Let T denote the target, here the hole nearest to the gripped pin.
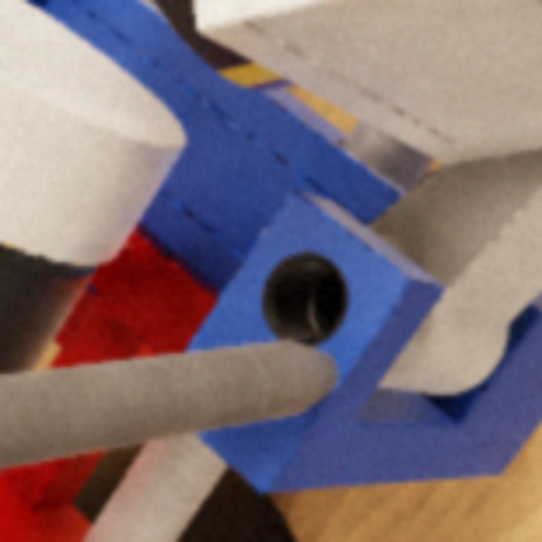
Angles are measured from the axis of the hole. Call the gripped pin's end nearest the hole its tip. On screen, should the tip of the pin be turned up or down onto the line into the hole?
down
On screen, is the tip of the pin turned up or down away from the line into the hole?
up
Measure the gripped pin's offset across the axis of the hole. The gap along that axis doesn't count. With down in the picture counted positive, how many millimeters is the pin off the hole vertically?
7 mm
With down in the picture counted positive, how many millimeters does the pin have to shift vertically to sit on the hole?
-7 mm
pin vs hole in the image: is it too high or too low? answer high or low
low
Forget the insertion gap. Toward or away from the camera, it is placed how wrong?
Too much toward the camera
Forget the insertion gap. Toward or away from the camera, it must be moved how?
Away from the camera
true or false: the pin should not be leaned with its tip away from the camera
false
